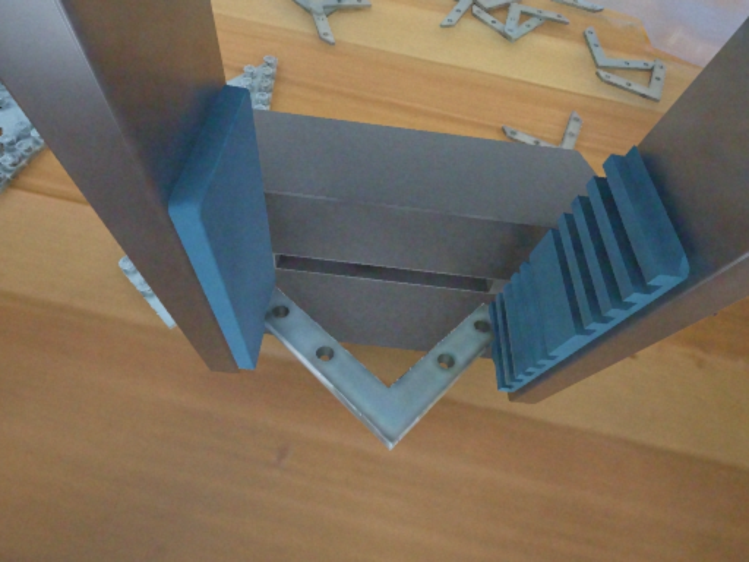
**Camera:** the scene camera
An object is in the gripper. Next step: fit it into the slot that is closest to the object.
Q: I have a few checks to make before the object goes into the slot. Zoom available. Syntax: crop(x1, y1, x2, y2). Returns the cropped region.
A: crop(140, 142, 560, 562)
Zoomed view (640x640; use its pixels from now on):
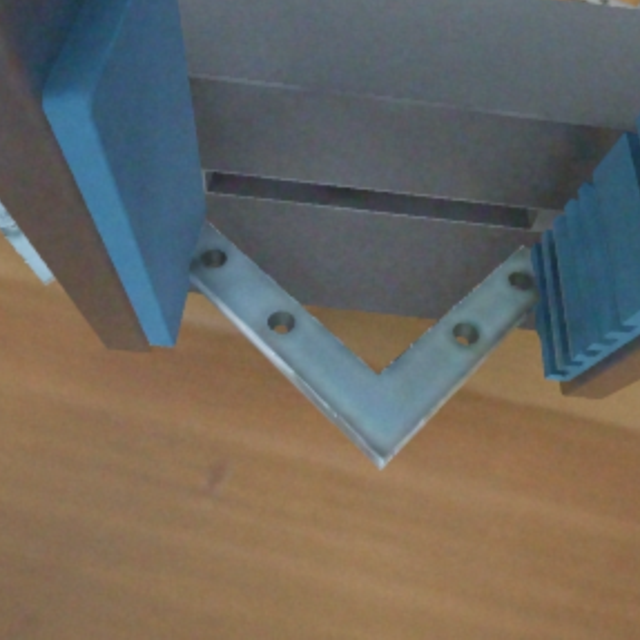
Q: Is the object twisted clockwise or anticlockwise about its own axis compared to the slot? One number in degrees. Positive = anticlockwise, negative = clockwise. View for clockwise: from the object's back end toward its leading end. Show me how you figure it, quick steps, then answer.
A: Across its leading end, its midline runs from [197, 222] to [528, 249]
Matched to the slot, that would run from [198, 226] to [530, 245]
So it's rolled about 2° clockwise
Final answer: -2
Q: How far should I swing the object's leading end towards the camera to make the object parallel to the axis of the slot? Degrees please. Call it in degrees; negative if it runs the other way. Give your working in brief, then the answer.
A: If it were straight, the object would be seen about 45° from end-on
It's seen about 45° from end-on
Its back end leans 45 - 45 = 0°
Final answer: 0
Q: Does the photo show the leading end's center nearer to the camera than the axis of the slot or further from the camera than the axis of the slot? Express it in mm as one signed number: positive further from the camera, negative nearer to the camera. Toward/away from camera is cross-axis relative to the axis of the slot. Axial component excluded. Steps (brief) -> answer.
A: Leading end at [368, 236], slot at [371, 200]
Gap along the axis ≈ 7.9 mm
Pushed straight in, it lands at [370, 201]
Its miss has a component of 0.8 px further from the camera
Scale that way ≈ 4.65 px/mm
Offset = 0.8 / 4.65 = 0.2 mm
Final answer: +0.2
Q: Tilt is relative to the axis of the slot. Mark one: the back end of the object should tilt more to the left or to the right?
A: left
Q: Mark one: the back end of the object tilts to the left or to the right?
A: right
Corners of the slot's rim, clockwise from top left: [204, 170], [539, 209], [531, 229], [206, 191]
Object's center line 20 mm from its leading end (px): [375, 348]
